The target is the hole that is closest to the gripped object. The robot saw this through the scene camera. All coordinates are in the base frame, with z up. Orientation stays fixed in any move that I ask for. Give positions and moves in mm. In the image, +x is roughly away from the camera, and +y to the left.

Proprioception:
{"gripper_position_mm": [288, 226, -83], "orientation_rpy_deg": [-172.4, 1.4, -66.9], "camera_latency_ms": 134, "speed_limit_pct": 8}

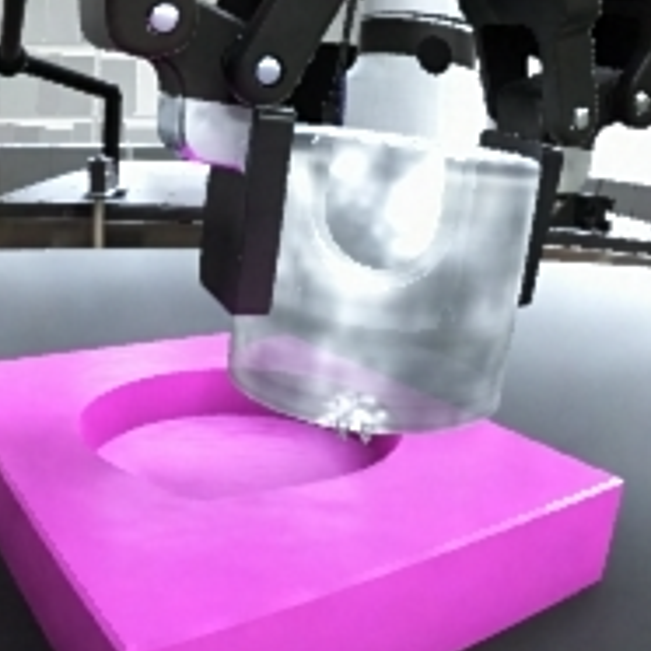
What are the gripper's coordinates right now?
[288, 226, -83]
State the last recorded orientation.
[-172.4, 1.4, -66.9]
